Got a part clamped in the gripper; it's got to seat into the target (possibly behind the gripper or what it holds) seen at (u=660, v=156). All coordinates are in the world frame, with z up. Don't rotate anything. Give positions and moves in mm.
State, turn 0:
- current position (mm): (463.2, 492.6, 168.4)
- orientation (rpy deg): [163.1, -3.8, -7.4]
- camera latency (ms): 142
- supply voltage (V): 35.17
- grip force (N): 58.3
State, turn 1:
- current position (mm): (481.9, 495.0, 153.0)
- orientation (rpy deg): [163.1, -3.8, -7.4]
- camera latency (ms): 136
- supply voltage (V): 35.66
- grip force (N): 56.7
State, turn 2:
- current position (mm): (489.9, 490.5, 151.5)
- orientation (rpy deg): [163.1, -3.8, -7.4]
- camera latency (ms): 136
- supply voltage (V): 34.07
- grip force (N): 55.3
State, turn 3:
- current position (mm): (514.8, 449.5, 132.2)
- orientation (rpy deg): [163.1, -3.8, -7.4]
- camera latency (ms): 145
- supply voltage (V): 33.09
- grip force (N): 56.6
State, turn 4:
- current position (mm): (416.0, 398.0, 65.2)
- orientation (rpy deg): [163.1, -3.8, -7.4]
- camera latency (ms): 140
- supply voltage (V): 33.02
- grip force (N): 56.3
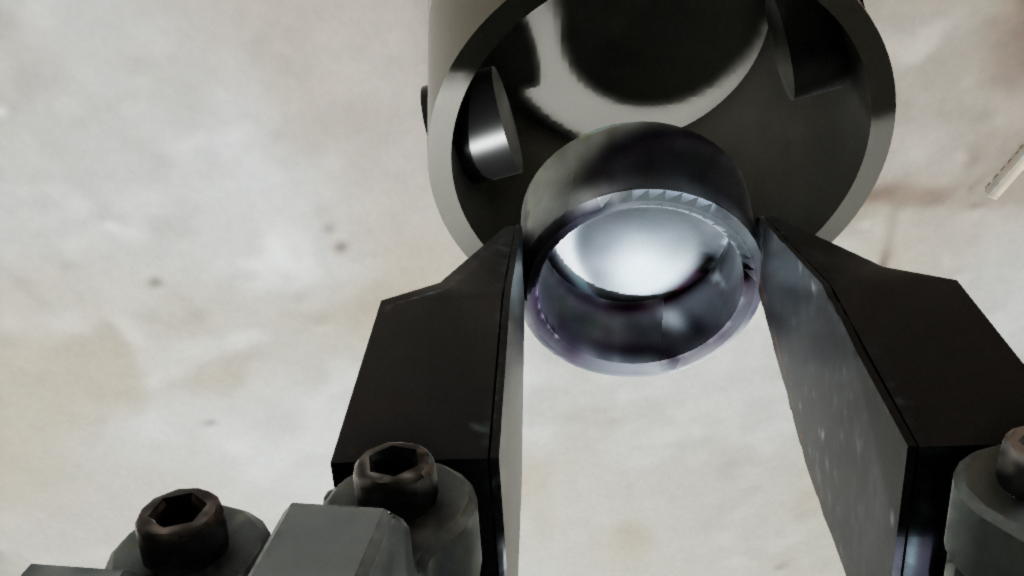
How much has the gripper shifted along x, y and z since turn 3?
(-98.8, -51.5, -67.0)
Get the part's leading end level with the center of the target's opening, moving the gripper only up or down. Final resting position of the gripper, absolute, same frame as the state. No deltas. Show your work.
Now at (416.0, 398.0, 65.2)
Move by (0.0, 0.0, -5.2)
x: 416.0 + 0.0 = 416.0
y: 398.0 + 0.0 = 398.0
z: 65.2 - 5.2 = 60.0
=> (416.0, 398.0, 60.0)
